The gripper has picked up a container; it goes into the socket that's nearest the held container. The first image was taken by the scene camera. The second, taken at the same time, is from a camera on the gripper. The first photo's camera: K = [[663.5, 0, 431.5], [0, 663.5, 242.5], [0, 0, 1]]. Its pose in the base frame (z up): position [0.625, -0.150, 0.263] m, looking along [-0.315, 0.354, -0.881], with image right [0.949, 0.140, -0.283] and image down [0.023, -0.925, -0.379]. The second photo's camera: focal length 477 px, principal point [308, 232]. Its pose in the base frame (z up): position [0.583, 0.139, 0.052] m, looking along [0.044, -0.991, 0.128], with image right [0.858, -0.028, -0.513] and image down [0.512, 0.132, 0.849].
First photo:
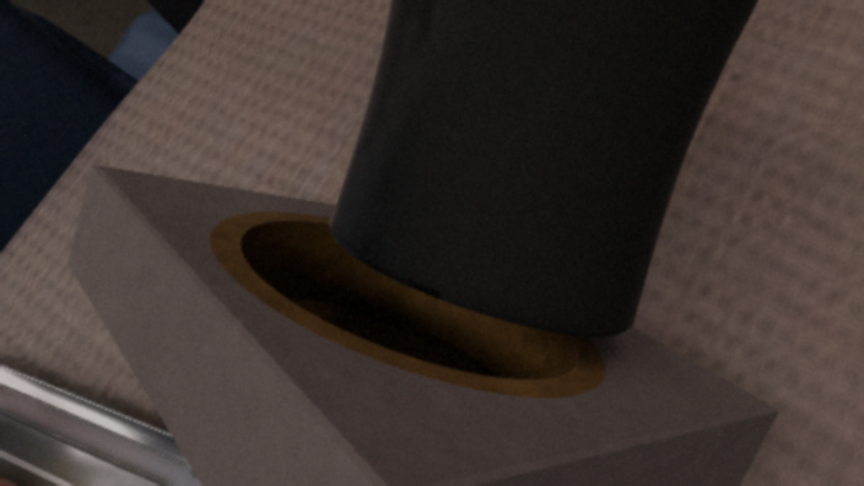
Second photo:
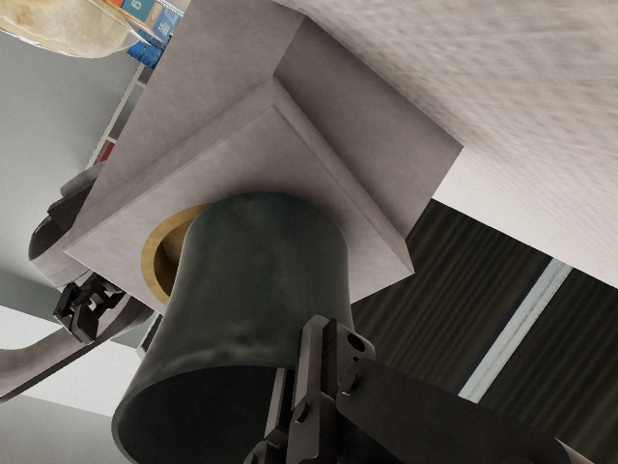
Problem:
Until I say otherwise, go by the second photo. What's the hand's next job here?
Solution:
Tilt the container's tail end 2° to the right and 2° away from the viewer, pivoting on its leading end. Move the container 15.9 mm to the left and 16.9 mm away from the viewer. Then guide it straight in.
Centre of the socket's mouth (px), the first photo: [414, 287]
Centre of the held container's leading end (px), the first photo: [478, 274]
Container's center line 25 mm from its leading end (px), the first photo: [508, 183]
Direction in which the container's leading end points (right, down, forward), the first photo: [-0.30, 0.94, 0.18]
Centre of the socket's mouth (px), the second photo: [234, 272]
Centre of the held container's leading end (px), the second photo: [266, 255]
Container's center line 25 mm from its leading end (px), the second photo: [264, 292]
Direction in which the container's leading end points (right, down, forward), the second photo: [-0.03, -0.64, 0.77]
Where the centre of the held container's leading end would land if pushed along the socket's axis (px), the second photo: [266, 250]
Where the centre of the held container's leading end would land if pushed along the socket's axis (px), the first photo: [472, 287]

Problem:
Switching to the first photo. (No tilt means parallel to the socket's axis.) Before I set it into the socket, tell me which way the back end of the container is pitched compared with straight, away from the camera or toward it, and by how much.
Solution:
Away from the camera by 2°

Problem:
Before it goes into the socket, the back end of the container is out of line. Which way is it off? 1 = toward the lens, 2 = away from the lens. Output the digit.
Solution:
2

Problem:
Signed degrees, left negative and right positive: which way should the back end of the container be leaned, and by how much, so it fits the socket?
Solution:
+3°

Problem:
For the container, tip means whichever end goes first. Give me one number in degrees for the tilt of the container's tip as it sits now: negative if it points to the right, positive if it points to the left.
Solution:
-3°
